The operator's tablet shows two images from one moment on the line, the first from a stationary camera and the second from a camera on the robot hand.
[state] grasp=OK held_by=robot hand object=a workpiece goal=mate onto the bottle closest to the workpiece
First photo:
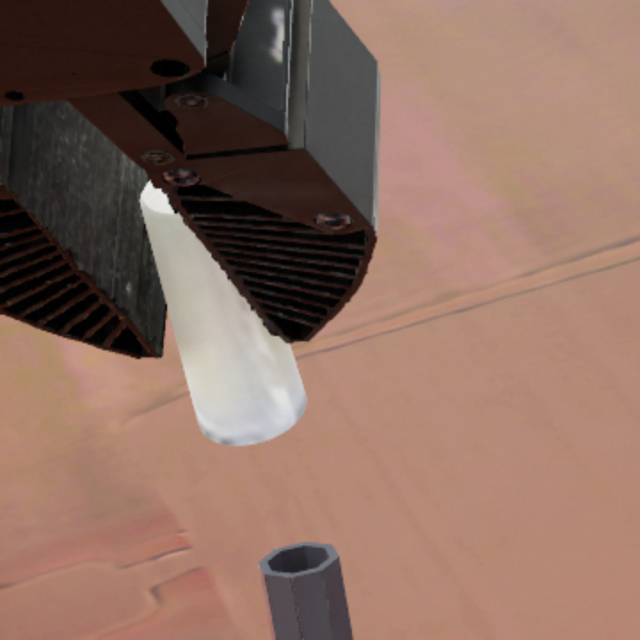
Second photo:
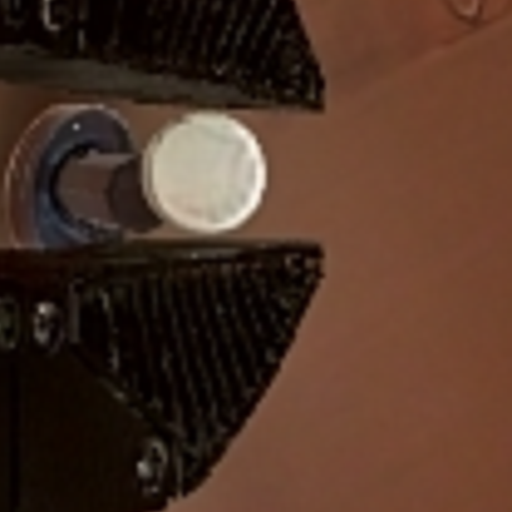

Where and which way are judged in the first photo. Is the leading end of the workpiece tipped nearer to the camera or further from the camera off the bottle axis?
Further

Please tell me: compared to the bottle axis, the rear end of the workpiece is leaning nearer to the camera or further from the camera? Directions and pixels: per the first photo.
Nearer

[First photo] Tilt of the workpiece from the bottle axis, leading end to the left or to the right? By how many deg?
5.1° right

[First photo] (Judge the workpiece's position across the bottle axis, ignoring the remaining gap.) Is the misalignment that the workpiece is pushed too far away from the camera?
Yes

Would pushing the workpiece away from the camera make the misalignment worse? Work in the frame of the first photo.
Yes
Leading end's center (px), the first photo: [252, 410]
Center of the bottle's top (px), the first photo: [298, 559]
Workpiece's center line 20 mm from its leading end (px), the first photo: [222, 309]
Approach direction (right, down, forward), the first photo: [0.14, 0.92, 0.37]
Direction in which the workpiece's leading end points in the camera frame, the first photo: [0.19, 0.79, 0.58]
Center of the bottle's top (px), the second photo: [141, 195]
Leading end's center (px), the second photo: [197, 174]
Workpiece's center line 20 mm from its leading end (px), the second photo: [200, 174]
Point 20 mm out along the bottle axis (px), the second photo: [173, 198]
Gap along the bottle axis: 24.9 mm
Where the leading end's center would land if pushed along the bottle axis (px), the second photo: [155, 171]
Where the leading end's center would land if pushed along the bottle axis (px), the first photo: [278, 553]

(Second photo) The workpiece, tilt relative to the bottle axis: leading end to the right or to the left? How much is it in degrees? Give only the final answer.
14.9° right

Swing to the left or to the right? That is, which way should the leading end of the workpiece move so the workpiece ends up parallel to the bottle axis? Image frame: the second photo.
Left

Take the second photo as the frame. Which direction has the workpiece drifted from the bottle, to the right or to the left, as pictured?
It has drifted to the right.

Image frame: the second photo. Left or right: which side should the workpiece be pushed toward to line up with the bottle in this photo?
left
